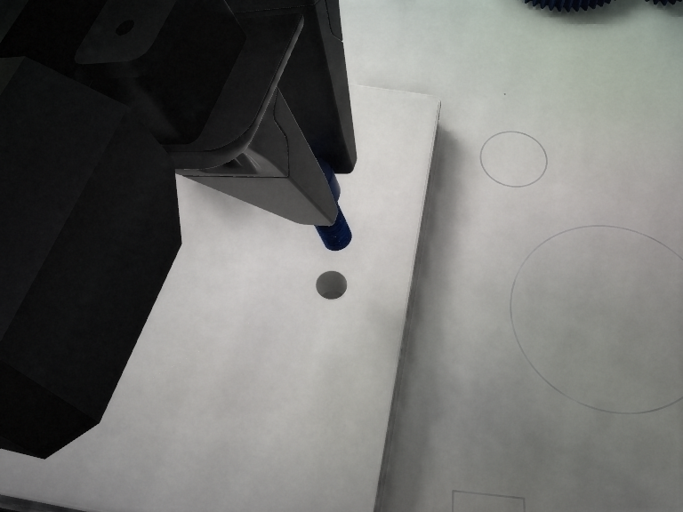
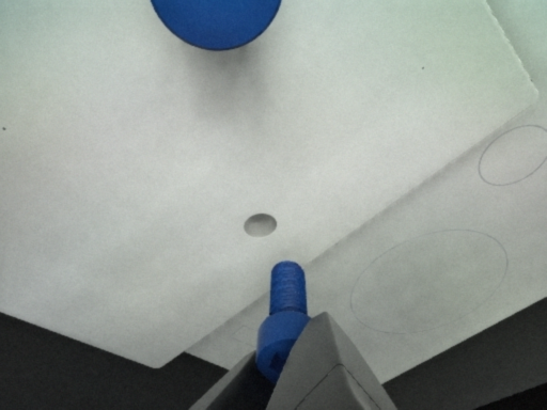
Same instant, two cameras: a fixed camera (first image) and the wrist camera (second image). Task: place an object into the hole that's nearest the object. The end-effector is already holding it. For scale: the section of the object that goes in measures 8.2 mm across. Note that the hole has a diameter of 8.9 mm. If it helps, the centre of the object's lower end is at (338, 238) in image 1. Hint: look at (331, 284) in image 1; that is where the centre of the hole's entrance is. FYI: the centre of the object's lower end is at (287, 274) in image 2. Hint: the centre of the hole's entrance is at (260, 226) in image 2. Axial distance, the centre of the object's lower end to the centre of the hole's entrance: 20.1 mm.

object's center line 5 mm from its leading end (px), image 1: (333, 228)
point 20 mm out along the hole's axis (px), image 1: (329, 254)
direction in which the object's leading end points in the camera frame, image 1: [0.25, 0.52, 0.81]
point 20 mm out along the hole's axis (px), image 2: (269, 281)
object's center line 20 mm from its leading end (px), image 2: (289, 333)
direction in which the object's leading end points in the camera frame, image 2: [0.01, -0.47, 0.88]
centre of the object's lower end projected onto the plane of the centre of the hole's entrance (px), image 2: (276, 218)
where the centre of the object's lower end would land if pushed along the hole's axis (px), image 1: (339, 270)

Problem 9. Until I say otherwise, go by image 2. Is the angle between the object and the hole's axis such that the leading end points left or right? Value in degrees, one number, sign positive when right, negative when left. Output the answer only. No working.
6

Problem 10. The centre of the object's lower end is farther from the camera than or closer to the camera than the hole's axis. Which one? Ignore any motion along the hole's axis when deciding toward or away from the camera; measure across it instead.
closer

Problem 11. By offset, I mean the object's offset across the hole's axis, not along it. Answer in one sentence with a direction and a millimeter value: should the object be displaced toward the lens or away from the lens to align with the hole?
It should be displaced 1.8 mm away from the lens.

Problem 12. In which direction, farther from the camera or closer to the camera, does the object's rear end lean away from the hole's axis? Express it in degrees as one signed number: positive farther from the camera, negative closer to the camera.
-14

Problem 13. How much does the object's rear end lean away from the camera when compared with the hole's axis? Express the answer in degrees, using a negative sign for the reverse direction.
-14

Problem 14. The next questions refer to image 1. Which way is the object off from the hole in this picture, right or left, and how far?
Right, 2.5 mm

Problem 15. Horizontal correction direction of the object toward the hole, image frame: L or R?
L

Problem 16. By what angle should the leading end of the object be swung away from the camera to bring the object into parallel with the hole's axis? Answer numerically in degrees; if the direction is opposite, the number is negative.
7

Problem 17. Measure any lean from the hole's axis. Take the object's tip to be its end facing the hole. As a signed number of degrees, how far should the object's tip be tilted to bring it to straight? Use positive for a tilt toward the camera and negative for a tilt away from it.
-7°
